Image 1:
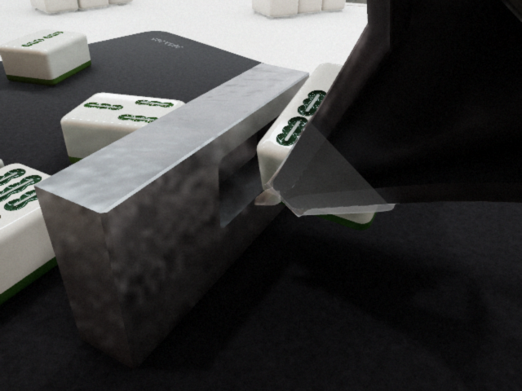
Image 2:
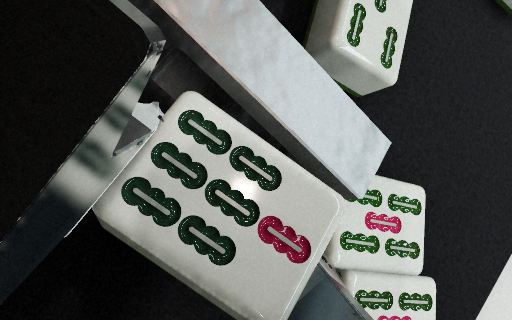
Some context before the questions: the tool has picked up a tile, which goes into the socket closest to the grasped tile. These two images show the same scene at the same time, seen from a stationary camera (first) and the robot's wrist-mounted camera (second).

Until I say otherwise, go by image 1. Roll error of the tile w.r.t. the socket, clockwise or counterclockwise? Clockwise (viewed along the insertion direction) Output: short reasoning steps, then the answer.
Across its leading end, its midline runs from (289,98) to (293,152)
Matched to the socket, that would run from (293,93) to (288,157)
So it's rolled about 16° counterclockwise
So: Counterclockwise
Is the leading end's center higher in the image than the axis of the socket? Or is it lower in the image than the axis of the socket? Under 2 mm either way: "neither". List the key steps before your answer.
Leading end at (291,126), socket at (260,162)
Gap along the axis ≈ 5.9 mm
Pushed straight in, it lands at (274,122)
Its miss has a component of 42.7 px up in the image
Scale that way ≈ 3.21 px/mm
Offset = 42.7 / 3.21 = 13.3 mm
So: Higher
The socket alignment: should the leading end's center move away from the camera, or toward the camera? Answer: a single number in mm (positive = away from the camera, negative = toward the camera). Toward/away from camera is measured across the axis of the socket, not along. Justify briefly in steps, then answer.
Image 1: leading end at (291,126), socket at (260,162)
Image 2: leading end at (259,156), socket at (227,123)
Let g be the gap along the axis, d the offset away from image 1's camera, and s the offset downward in image 1
s ≈ -13.3 mm
In image 1 it looks 6.0 mm out along the axis: 0.91 g + 0.42 d + 0.02 s = 6.0
In image 2 it looks 10.8 mm across the axis (right is positive): 0.73 d - 0.68 s = 10.8
Solving: g = 5.8 mm, d = 2.4 mm
So: -2.4
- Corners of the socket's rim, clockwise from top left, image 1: (217,161), (294,103), (290,164), (220,231)
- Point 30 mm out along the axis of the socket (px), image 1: (351,190)
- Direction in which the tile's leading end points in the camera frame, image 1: [-0.87, -0.30, 0.39]
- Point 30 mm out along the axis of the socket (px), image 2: (158,216)
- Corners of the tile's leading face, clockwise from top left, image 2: (190,82), (353,199), (314,216), (180,120)
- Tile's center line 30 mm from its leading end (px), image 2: (186,263)
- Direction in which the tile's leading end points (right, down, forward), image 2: [0.52, -0.76, 0.39]
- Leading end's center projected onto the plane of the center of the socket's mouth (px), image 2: (271,138)
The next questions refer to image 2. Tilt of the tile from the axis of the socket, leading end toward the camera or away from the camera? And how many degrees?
Toward, 1°
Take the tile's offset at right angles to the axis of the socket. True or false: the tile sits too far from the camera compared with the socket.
False
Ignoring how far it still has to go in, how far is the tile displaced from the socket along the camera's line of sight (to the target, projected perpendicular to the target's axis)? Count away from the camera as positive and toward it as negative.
-7.4 mm
